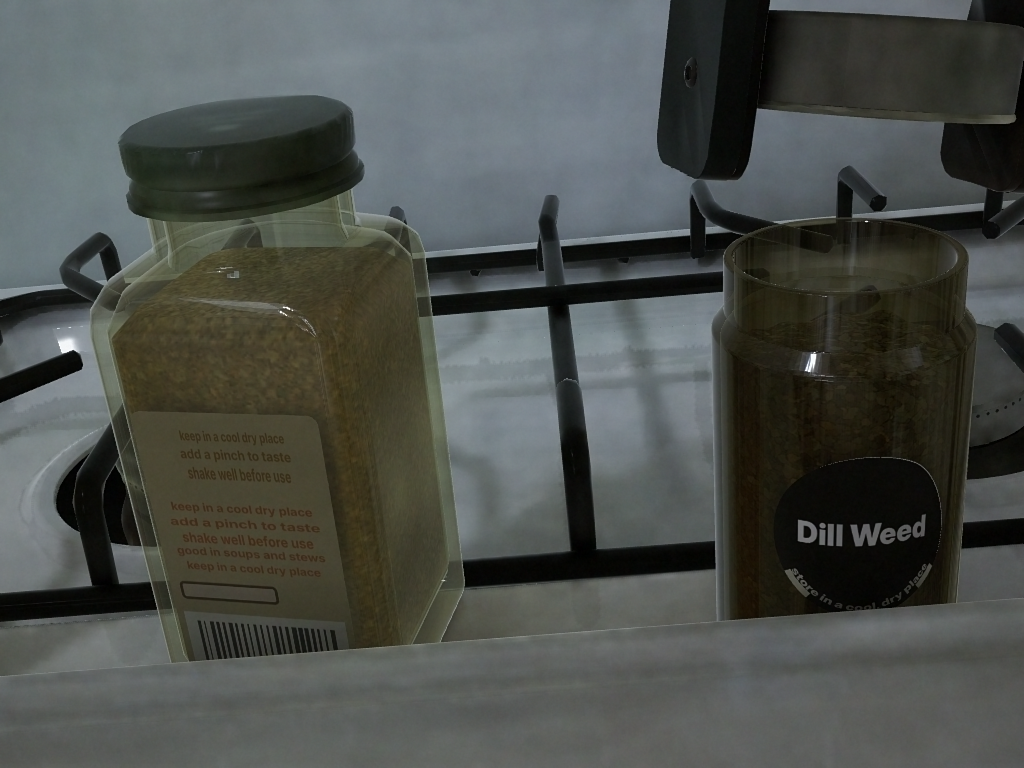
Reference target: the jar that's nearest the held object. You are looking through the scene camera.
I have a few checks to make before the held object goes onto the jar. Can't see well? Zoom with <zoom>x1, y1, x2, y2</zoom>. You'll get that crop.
<zoom>550, 0, 1020, 470</zoom>
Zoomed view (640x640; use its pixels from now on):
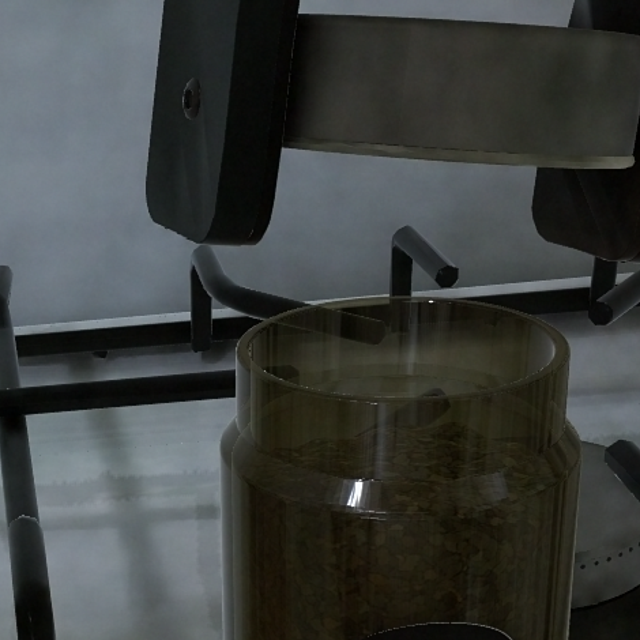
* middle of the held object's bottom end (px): [419, 151]
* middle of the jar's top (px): [398, 344]
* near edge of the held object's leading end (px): [424, 160]
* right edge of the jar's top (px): [571, 344]
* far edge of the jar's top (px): [400, 294]
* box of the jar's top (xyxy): [235, 295, 569, 401]
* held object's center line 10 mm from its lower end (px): [431, 59]
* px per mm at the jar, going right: 8.5
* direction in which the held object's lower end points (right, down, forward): [-0.06, 0.96, 0.27]
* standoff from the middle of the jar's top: 24 mm
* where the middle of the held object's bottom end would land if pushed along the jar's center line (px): [412, 356]
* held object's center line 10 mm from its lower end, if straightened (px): [422, 61]
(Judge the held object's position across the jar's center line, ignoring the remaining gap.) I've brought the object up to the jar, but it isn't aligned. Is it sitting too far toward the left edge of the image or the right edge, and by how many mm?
The right edge, 2 mm
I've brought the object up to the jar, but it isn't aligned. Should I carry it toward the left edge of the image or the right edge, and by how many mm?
The left edge, 2 mm
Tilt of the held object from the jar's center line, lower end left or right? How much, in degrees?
left, 5.8°
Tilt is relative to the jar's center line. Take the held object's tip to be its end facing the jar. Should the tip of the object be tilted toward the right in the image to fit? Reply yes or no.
yes
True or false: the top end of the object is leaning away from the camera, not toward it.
True
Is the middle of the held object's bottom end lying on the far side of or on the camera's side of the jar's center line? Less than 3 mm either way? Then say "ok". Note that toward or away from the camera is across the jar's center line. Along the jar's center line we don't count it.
camera's side
